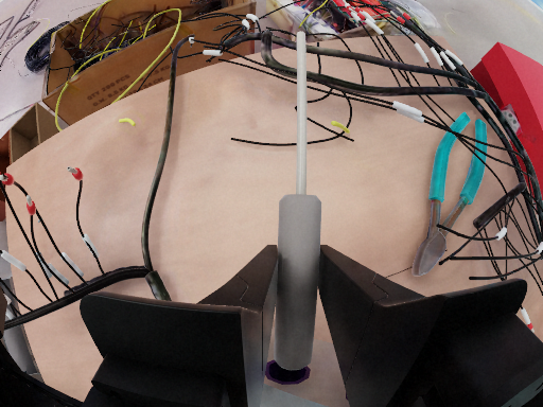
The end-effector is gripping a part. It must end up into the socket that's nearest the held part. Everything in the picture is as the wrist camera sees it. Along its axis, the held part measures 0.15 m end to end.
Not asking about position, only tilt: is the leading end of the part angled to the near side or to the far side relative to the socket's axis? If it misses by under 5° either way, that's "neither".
neither
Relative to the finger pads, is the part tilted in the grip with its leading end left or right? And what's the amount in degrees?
left, 1°
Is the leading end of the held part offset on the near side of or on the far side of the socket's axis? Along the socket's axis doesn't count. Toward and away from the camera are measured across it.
near side
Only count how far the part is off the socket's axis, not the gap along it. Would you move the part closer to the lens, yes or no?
No
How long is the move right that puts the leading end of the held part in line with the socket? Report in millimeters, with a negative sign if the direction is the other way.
-2
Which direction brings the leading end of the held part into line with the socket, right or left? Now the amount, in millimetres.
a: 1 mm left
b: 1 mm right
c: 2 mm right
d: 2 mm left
d
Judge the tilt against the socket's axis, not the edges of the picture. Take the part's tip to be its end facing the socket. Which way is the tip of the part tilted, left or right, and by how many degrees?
Right, 2 degrees
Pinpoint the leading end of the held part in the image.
(292, 362)
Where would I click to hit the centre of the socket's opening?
(286, 370)
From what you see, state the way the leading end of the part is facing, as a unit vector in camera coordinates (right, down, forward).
[-0.03, 1.00, -0.02]
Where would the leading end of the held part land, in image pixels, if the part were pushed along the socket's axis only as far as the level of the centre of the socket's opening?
(291, 373)
